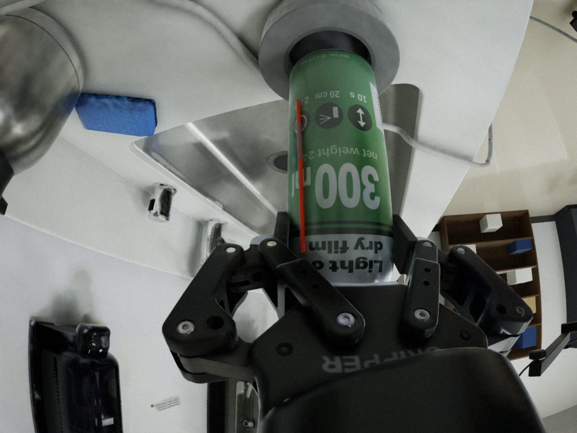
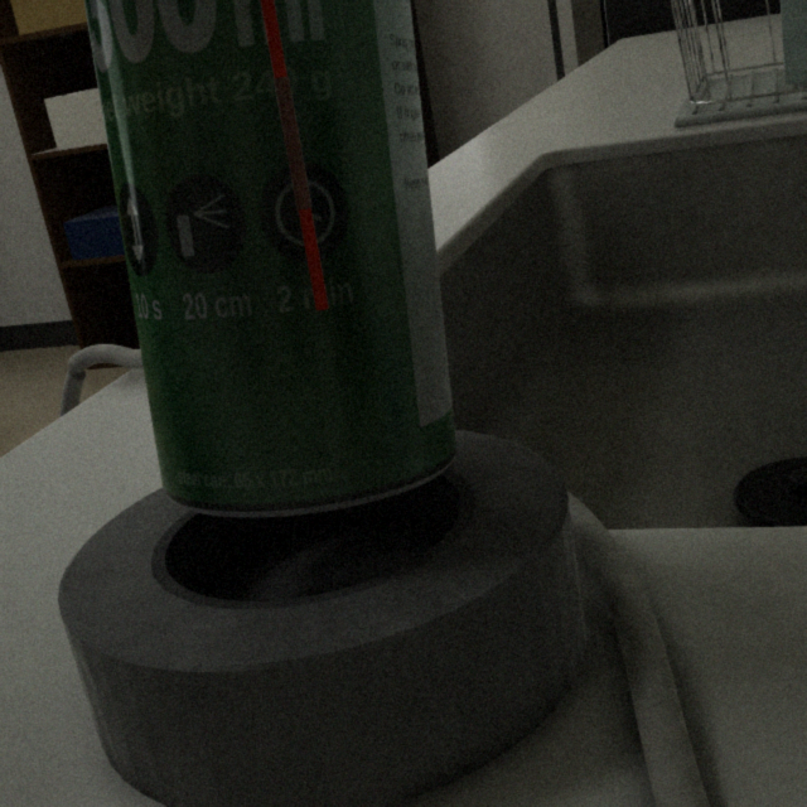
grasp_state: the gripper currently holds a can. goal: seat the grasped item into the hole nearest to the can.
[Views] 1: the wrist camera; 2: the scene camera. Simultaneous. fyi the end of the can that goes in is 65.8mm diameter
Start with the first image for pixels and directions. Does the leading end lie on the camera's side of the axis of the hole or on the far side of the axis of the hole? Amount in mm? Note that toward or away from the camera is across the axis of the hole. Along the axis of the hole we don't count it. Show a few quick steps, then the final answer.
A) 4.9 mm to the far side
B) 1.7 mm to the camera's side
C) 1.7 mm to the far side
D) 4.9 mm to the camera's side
The first image: leading end at x=331, y=76, hole at x=329, y=65
The second image: leading end at x=312, y=475, hole at x=313, y=523
Let g be the gap along the axis, d the offset away from the first image's camera, and s the offset to the right in the first image
s ≈ 0.7 mm
In the first image it looks 9.7 mm out along the axis: 0.61 g + 0.79 d = 9.7
In the second image it looks 10.5 mm out along the axis: 0.91 g + 0.34 d + 0.23 s = 10.5
Solving: g = 9.5 mm, d = 4.9 mm
Answer: A

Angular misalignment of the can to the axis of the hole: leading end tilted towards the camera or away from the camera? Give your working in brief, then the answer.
If it were straight, the can would be seen about 40° from end-on
It's seen about 48° from end-on
Its back end leans 48 - 40 = 8° away from the camera, so its leading end points towards the camera
Answer: towards

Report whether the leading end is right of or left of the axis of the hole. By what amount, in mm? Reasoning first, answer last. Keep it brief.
Leading end at x=331, y=76, hole at x=329, y=65
Gap along the axis ≈ 9.5 mm
Pushed straight in, it lands at x=331, y=69
Its miss has a component of 0.9 px right
Scale that way ≈ 1.25 px/mm
Offset = 0.9 / 1.25 = 0.7 mm
Answer: 0.7 mm right
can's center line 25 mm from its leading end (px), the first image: x=333, y=101
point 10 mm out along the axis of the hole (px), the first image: x=330, y=72
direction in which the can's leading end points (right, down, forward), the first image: [0.02, -0.98, 0.21]
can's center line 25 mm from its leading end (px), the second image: x=298, y=366
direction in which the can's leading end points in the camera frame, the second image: [0.11, 0.97, 0.21]
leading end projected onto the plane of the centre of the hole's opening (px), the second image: x=320, y=513

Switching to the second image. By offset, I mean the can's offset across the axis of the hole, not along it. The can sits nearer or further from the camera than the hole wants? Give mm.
Further, 4.5 mm.

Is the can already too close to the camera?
No

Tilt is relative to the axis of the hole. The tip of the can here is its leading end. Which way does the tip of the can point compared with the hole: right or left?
Left

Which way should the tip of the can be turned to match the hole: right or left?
Right
